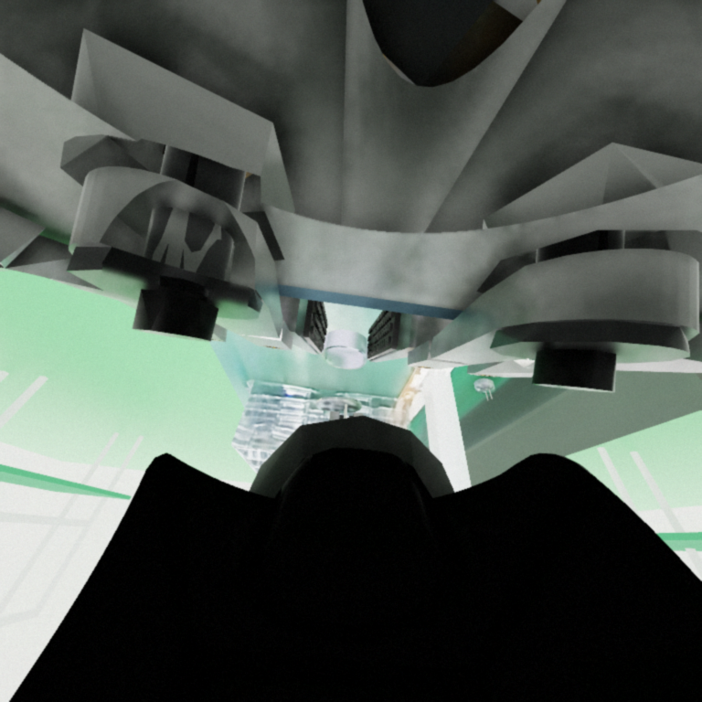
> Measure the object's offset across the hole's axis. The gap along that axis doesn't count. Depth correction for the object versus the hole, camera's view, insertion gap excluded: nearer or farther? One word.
nearer
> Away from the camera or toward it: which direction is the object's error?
Away from the camera.
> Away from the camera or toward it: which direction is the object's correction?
Toward the camera.
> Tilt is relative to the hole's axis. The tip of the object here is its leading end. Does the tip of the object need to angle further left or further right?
Further right
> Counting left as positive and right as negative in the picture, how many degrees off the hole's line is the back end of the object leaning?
-4°
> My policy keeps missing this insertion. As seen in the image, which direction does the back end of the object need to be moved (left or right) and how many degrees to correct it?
Left, 4 degrees
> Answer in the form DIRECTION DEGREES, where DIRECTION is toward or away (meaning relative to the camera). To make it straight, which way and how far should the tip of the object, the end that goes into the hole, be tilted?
away 4
